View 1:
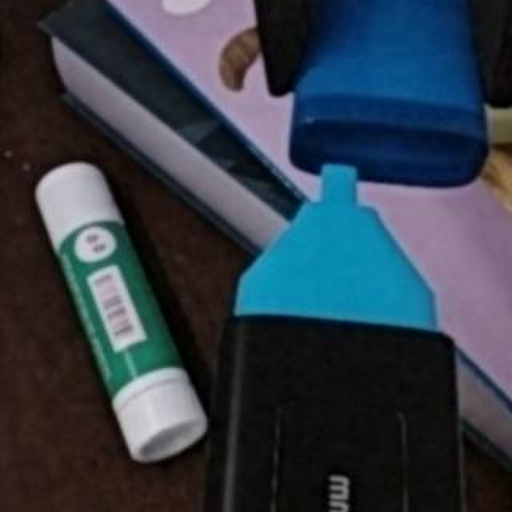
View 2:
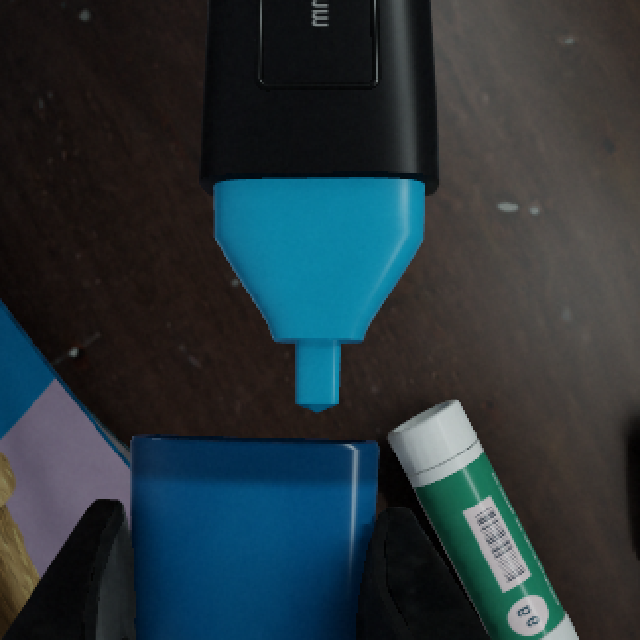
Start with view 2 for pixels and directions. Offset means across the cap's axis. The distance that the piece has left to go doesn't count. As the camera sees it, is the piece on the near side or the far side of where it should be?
the near side

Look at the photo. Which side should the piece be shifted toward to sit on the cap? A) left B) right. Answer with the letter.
A
